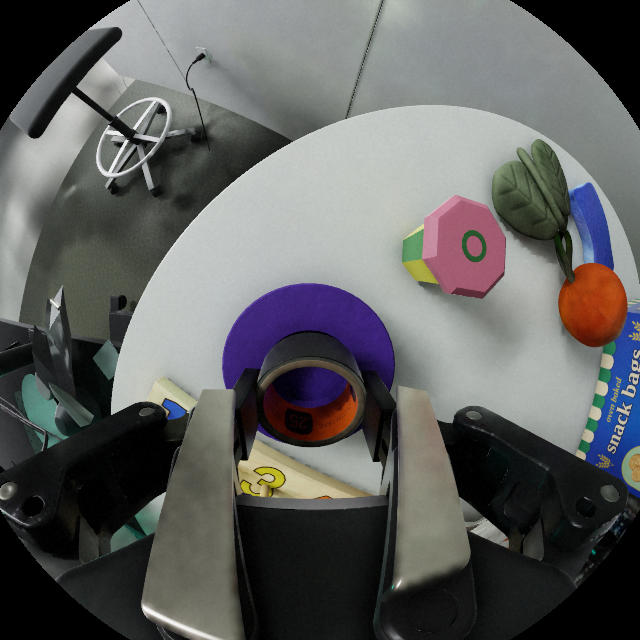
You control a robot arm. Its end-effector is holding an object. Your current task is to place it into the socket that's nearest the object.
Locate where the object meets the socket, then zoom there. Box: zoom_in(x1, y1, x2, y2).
zoom_in(220, 280, 380, 440)
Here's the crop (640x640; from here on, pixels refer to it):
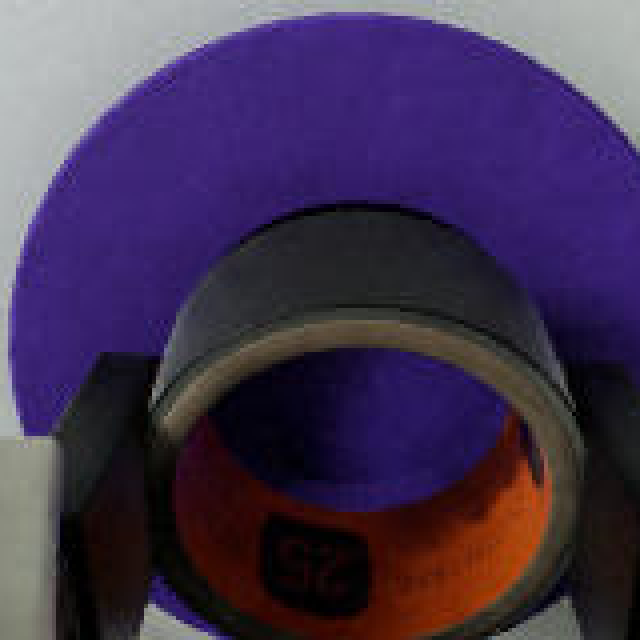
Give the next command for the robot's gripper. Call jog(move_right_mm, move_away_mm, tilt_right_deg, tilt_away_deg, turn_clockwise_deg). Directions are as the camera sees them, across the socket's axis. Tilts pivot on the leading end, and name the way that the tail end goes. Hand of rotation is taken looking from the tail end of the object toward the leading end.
jog(-0.2, 2.4, 2, -8, 0)
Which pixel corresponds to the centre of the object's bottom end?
(358, 386)
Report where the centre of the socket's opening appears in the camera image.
(356, 376)
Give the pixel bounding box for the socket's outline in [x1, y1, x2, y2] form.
[174, 202, 536, 531]
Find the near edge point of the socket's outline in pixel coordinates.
(346, 197)
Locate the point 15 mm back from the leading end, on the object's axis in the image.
(358, 454)
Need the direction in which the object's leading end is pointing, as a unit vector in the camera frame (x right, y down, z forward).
[-0.04, -0.29, 0.96]
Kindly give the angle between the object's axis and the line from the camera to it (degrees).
29
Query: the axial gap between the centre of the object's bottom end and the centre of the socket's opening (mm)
9.9
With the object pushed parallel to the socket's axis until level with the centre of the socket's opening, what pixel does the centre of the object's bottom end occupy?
(356, 359)
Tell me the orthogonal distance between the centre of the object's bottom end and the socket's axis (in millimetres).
2.4
